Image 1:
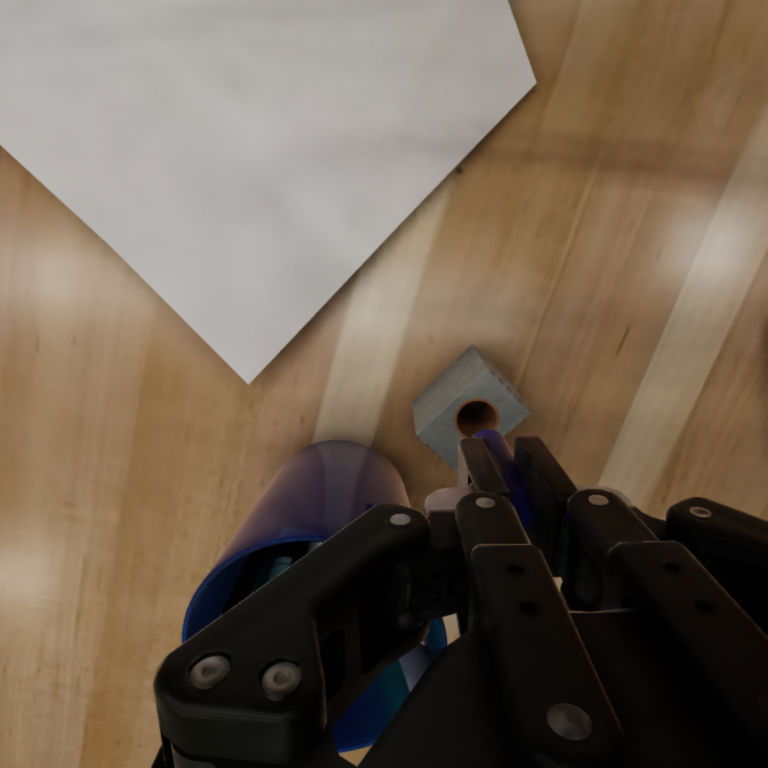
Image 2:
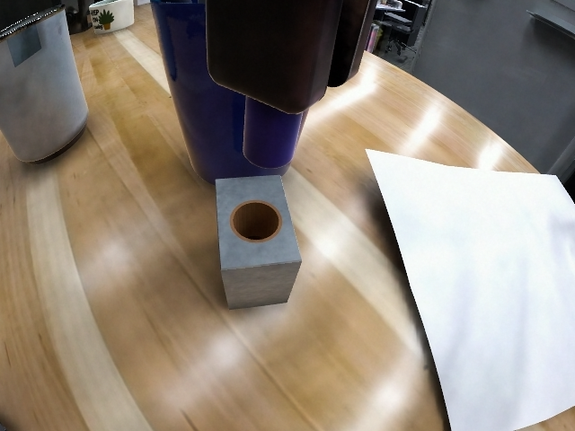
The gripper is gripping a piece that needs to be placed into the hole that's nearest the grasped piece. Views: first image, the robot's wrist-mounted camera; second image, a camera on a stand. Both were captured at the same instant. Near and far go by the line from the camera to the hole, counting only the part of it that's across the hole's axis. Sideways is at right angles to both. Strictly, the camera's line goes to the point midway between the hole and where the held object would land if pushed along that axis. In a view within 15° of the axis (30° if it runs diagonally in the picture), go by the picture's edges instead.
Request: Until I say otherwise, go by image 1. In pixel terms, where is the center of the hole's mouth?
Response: (476, 419)

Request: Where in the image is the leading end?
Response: (487, 446)

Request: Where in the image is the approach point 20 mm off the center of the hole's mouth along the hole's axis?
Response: (485, 440)

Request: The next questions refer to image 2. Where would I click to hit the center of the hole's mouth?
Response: (256, 220)

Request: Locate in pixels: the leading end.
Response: (268, 152)

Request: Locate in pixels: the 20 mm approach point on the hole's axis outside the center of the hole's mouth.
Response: (258, 176)

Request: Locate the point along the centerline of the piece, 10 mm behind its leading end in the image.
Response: (272, 118)

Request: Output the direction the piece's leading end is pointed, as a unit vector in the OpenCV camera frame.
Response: [-0.15, 0.60, 0.78]

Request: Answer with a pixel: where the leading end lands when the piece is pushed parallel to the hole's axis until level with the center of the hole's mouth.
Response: (262, 221)

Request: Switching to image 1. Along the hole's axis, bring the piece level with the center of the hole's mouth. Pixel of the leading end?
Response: (474, 415)

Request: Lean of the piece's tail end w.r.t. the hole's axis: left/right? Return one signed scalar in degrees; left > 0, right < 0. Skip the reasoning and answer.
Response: 1

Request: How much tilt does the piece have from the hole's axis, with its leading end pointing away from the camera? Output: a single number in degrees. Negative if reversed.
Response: 1

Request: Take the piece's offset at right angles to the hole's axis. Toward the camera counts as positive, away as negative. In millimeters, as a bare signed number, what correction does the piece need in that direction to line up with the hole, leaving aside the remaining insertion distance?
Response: -2
